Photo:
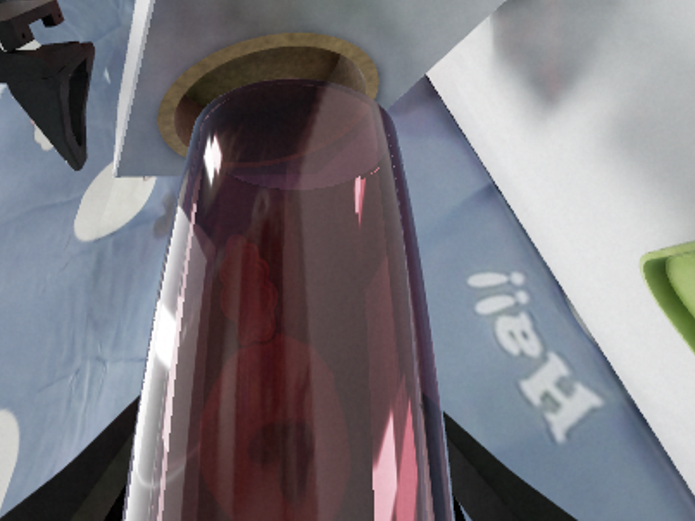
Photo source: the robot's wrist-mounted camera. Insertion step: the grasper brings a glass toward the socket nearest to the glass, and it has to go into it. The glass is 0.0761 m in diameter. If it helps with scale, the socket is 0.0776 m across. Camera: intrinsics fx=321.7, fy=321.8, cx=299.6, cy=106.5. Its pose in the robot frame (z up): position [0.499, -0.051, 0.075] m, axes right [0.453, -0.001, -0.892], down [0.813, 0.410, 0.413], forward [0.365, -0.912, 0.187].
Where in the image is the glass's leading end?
[295, 148]
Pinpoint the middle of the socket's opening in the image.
[275, 116]
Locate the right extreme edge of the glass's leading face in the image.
[396, 141]
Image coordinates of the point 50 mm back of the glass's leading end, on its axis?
[292, 296]
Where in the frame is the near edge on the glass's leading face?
[281, 77]
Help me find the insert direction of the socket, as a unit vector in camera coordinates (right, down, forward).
[-0.25, -0.80, 0.55]
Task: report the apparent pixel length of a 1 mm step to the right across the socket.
2.4
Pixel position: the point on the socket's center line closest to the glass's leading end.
[284, 150]
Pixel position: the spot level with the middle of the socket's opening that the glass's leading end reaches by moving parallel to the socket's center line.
[285, 114]
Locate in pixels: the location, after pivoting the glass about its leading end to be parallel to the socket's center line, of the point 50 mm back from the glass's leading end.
[335, 292]
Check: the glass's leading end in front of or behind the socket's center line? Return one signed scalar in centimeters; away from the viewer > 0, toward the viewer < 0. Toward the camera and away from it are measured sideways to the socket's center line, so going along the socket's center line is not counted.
0.06
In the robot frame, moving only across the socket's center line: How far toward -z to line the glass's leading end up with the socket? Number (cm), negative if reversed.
-0.38
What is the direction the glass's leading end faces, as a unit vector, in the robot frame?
[-0.39, -0.90, -0.20]
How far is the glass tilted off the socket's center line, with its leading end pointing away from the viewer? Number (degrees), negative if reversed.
7
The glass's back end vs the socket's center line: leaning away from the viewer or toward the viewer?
Toward
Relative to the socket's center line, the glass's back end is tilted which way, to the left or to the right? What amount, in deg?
Left, 14°
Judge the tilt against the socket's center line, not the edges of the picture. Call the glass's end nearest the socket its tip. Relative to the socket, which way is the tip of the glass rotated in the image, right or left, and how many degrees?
Right, 14 degrees
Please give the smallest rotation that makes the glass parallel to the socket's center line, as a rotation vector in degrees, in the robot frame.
[-9, 6, -11]
